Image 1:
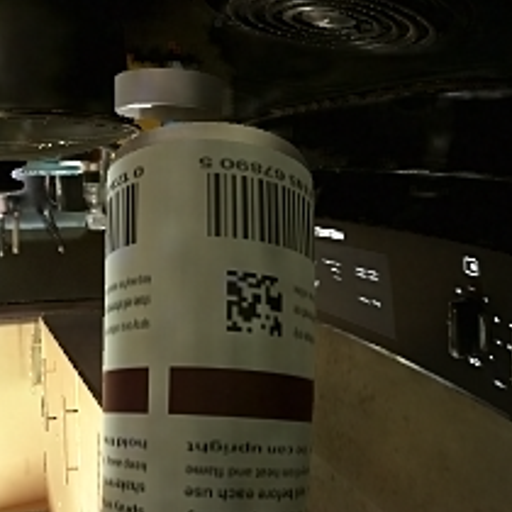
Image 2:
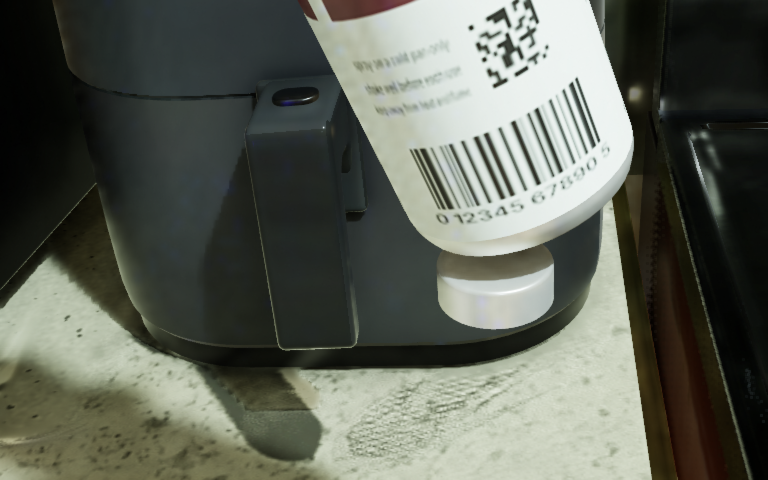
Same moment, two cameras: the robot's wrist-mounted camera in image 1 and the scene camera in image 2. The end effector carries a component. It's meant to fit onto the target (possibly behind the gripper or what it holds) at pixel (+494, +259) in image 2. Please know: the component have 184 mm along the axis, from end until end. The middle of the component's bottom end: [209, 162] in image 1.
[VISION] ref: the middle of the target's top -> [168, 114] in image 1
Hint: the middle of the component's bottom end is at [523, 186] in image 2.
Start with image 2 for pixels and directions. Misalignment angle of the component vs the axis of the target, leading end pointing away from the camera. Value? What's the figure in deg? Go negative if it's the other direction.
+5

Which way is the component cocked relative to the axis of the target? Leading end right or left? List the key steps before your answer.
Leading end at [523, 186]
30 mm back along its center line: [476, 73]
If it were straight, that would be at [522, 60]
The difference has a component of 46.9 px left
At about 4.78 px/mm, that's 46.9 / 4.78 = 9.8 mm
Its tail end leans asin(9.8 / 30) = 19° that way, so its leading end points right
Answer: right

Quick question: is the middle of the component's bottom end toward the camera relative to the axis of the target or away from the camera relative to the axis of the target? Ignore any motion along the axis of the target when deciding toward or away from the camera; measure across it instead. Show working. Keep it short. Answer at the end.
Image 2: leading end at [523, 186], target at [494, 259]
Image 1: leading end at [209, 162], target at [168, 114]
Let g be the gap along the axis, d the offset away from image 2's camera, and s the offset to the right in image 2
s ≈ 6.7 mm
In image 2 it looks 16.4 mm out along the axis: 0.85 g + 0.53 d - 0.01 s = 16.4
In image 1 it looks 10.8 mm across the axis (right is positive): 0.96 d - 0.27 s = 10.8
Solving: g = 11.2 mm, d = 13.1 mm
Answer: away
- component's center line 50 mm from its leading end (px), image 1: [209, 342]
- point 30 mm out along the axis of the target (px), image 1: [166, 228]
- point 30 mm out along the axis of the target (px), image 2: [491, 136]
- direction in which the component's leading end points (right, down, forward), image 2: [0.41, 0.76, 0.50]
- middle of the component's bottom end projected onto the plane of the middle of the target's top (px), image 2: [524, 228]
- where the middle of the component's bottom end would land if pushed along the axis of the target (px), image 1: [210, 122]
